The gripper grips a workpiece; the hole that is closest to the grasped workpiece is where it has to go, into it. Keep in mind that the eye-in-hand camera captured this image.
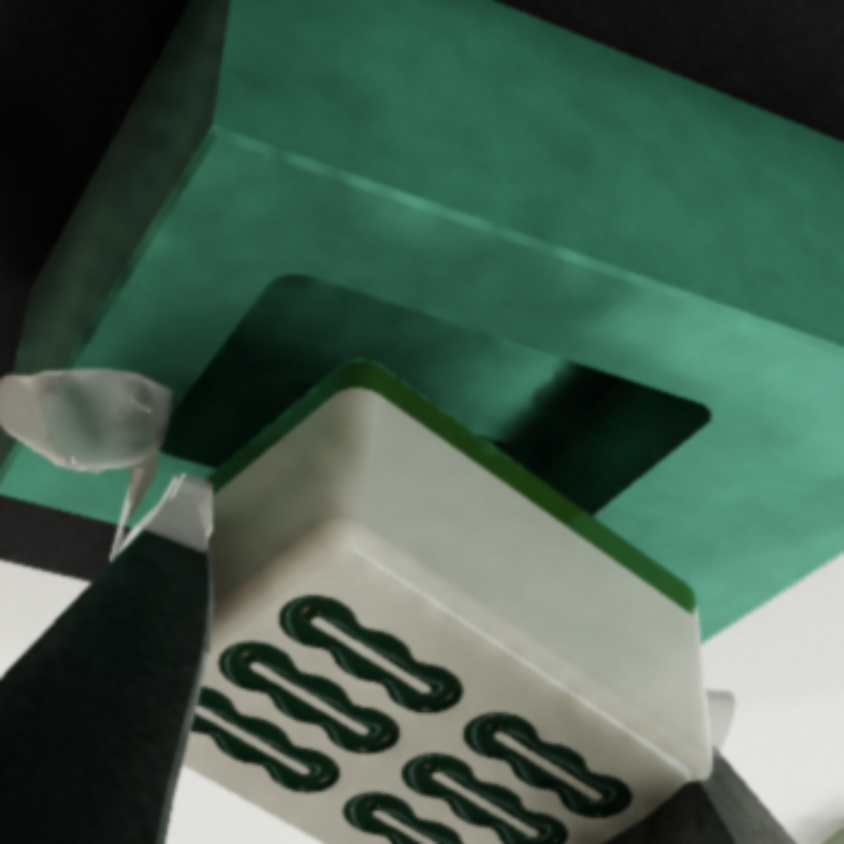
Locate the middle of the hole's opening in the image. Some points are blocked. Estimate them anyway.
[427, 430]

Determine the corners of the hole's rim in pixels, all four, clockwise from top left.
[280, 266], [723, 410], [540, 557], [145, 449]

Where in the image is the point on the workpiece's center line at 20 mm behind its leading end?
[408, 736]

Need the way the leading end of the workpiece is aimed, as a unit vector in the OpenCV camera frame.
[0.04, -0.60, 0.80]

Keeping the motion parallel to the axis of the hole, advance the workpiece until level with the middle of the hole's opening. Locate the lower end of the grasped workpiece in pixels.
[424, 469]

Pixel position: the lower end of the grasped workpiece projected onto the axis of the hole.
[423, 526]

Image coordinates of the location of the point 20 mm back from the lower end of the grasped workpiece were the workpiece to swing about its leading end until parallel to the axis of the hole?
[413, 768]

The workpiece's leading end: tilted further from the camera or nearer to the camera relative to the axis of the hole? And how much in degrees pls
further, 16°

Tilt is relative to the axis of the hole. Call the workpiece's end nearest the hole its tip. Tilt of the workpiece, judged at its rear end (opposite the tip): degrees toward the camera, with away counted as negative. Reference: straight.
16°

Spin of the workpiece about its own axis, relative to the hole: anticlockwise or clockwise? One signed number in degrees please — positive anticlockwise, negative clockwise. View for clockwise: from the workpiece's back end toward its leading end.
-14

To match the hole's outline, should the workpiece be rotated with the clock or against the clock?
against

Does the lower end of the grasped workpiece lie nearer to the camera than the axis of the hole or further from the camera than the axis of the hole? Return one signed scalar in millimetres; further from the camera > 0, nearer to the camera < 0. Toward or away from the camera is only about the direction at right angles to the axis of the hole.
7

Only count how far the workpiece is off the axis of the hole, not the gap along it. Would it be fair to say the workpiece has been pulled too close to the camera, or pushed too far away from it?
pushed

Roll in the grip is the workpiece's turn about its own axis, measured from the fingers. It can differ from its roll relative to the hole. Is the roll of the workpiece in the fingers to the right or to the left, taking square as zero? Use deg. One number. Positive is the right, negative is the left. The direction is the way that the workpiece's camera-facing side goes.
13
